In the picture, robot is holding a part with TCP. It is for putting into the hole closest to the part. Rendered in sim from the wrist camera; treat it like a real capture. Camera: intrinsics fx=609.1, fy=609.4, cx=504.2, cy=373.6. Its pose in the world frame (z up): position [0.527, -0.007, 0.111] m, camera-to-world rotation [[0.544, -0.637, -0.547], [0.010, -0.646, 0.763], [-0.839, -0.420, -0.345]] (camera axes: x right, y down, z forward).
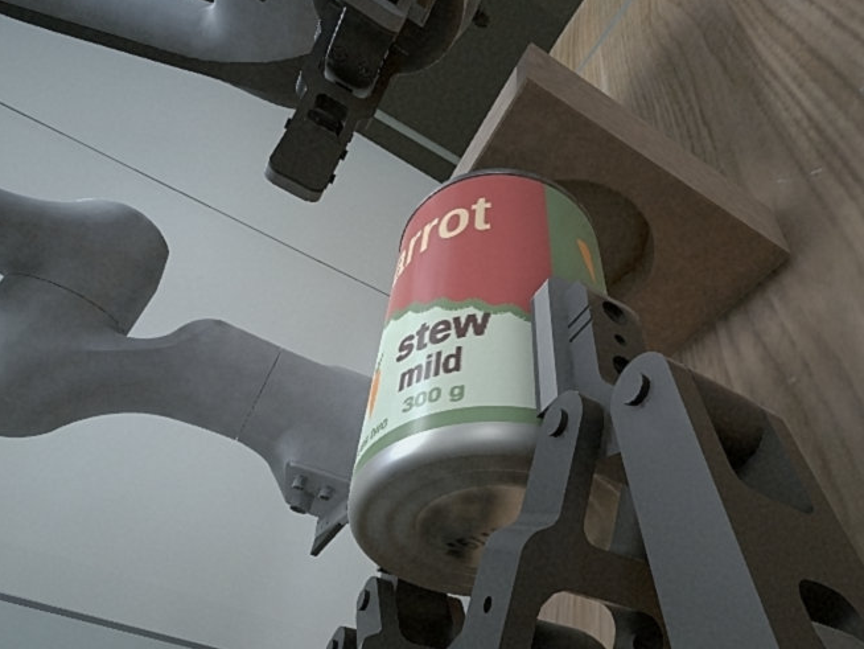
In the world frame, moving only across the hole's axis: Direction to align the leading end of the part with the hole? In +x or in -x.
-x
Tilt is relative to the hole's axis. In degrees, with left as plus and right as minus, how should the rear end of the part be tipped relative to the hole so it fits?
+4°
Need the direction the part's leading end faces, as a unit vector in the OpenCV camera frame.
[0.00, -0.71, 0.70]
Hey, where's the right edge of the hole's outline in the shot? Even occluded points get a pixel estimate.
(652, 263)
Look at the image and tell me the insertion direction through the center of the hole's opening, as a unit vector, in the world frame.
[0.11, 0.99, 0.00]
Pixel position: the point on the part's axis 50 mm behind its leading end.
(498, 367)
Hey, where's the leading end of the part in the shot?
(499, 261)
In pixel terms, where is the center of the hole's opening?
(566, 259)
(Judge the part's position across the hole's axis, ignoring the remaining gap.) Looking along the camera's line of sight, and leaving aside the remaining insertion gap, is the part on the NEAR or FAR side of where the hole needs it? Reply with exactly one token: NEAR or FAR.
NEAR
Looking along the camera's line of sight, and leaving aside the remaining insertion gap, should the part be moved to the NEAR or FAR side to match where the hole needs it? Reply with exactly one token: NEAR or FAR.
FAR
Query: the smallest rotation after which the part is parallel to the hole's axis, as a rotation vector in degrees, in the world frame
[-3, 0, -2]
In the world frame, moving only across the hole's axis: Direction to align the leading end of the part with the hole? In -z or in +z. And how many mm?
-z, 30.6 mm
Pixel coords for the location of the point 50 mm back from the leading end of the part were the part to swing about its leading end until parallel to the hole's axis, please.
(486, 367)
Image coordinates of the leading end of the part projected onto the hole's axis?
(566, 311)
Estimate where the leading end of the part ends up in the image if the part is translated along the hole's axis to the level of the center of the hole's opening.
(506, 211)
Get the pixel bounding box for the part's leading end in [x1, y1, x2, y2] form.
[400, 167, 599, 335]
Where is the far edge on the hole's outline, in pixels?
(559, 324)
